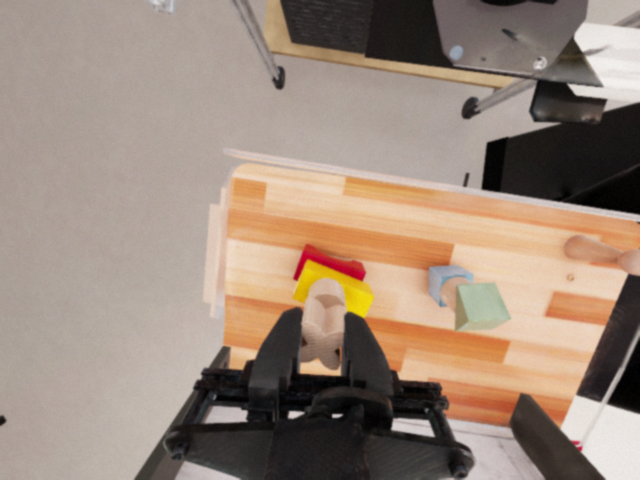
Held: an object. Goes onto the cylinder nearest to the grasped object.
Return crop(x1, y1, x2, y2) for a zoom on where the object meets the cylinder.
crop(260, 250, 370, 360)
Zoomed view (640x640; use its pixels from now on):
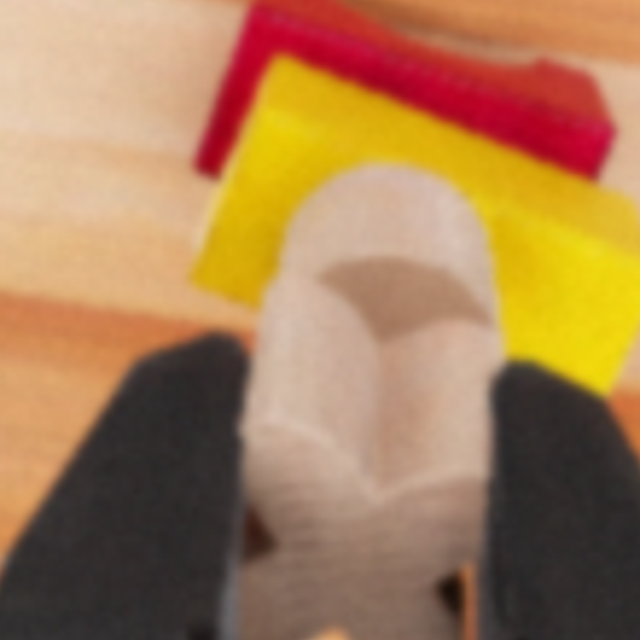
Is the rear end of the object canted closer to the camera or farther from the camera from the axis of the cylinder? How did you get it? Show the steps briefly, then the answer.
If it were straight, the object would be seen about 29° from end-on
It's seen about 34° from end-on
Its rear end leans 34 - 29 = 5° farther from the camera, so its leading end points closer to the camera
Answer: Farther
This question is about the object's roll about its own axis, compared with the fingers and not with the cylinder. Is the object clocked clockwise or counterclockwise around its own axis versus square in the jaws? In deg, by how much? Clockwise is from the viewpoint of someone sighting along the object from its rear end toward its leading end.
Clockwise, 10°
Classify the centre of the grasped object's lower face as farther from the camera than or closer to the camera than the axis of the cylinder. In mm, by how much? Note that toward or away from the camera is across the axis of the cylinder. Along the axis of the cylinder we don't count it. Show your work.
Leading end at (361, 403), cylinder at (383, 365)
Gap along the axis ≈ 19.8 mm
Pushed straight on, it lands at (366, 317)
Its miss has a component of 47.1 px closer to the camera
Scale that way ≈ 7.86 px/mm
Offset = 47.1 / 7.86 = 6.0 mm
Answer: Closer, 6.0 mm
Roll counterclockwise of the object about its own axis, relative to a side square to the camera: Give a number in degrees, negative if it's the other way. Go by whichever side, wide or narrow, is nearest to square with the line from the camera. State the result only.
-11
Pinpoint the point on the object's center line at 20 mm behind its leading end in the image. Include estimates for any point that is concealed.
(355, 531)
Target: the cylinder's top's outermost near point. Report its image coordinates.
(388, 251)
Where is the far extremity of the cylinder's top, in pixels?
(379, 476)
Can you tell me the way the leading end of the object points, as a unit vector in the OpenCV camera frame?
[0.03, -0.29, 0.96]
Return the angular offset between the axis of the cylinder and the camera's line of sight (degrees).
28°
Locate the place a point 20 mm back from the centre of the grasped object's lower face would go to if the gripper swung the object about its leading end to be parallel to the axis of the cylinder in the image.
(355, 514)
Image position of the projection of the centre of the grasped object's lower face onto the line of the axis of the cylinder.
(381, 456)
